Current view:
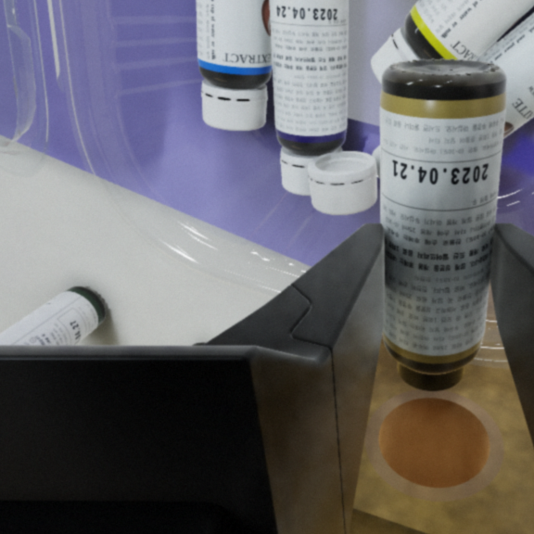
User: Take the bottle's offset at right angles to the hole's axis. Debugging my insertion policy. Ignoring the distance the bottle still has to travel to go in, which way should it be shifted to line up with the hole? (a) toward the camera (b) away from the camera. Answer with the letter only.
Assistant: a

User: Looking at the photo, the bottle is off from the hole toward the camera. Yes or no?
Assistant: No

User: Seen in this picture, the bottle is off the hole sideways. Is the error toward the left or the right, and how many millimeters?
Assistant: Toward the left, 1.8 mm

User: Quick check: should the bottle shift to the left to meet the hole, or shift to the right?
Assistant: It should shift to the right.
